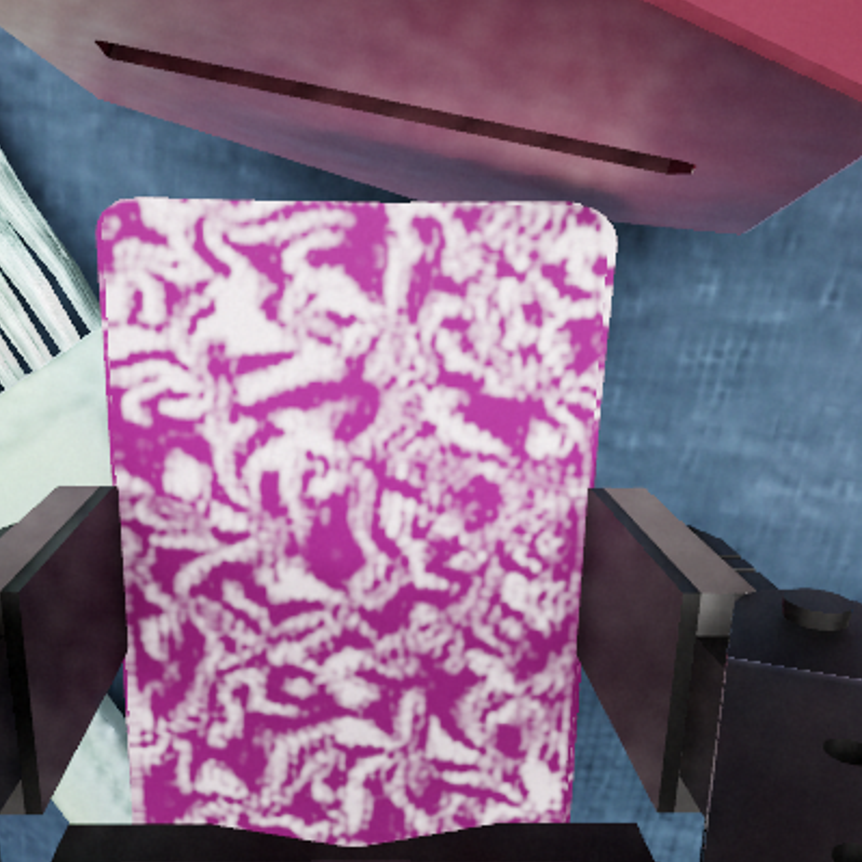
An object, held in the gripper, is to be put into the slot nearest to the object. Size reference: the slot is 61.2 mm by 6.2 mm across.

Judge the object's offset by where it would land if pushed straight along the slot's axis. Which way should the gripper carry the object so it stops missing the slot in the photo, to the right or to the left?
It should carry it to the right.

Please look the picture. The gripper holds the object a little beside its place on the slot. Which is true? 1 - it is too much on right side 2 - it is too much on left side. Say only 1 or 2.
2

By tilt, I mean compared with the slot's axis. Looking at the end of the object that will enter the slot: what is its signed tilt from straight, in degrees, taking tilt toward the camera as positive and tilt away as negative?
6°

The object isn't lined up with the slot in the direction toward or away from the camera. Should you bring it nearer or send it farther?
Nearer

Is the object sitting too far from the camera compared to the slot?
Yes

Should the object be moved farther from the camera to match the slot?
No

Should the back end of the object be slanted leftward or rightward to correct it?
It should be slanted leftward.

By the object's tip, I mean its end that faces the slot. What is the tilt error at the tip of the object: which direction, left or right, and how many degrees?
Left, 13°
